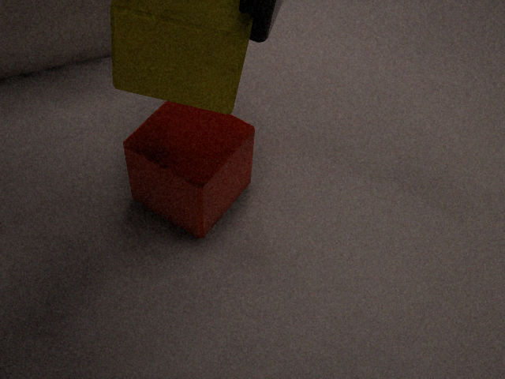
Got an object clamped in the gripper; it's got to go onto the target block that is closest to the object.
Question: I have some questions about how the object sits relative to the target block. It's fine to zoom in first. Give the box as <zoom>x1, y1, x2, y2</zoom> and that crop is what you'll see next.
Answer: <zoom>30, 0, 320, 290</zoom>
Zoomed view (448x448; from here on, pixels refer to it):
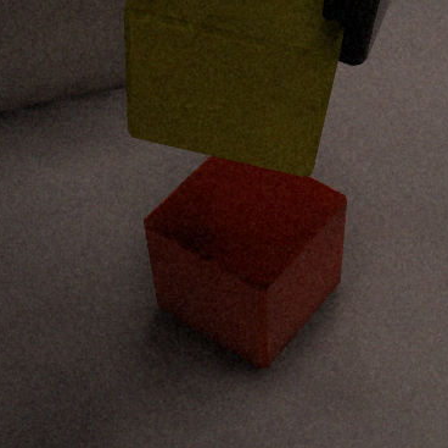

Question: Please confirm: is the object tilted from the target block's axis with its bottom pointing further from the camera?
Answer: yes

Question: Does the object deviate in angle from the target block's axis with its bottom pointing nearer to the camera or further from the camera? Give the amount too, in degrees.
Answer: 6° further

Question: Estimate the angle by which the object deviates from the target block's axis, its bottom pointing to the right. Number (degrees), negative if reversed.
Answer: -6

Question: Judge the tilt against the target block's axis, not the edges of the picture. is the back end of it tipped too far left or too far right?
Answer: right

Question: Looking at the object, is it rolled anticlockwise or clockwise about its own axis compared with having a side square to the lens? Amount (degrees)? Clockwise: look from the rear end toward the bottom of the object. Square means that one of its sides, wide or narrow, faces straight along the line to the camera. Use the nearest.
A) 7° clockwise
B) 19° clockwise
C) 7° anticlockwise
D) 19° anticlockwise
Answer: A

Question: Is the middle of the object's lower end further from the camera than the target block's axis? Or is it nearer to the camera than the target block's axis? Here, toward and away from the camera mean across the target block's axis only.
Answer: nearer

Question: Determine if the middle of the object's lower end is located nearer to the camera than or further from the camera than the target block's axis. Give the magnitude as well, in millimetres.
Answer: 2 mm nearer

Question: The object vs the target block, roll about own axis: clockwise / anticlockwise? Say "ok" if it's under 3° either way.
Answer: anticlockwise

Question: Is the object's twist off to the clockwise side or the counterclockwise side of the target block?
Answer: counterclockwise

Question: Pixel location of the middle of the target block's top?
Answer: (246, 207)

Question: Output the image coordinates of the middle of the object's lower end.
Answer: (237, 91)

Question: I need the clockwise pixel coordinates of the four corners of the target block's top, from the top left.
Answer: (138, 220), (230, 131), (351, 194), (264, 293)

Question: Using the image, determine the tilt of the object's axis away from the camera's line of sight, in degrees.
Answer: 42

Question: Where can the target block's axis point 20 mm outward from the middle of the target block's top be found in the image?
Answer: (243, 133)

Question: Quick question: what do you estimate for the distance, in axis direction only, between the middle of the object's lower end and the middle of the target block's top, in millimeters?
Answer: 32

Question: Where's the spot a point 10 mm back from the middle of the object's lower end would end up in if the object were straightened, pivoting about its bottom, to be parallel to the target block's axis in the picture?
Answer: (235, 44)

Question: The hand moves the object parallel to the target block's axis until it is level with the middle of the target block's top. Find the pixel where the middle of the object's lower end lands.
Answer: (243, 216)
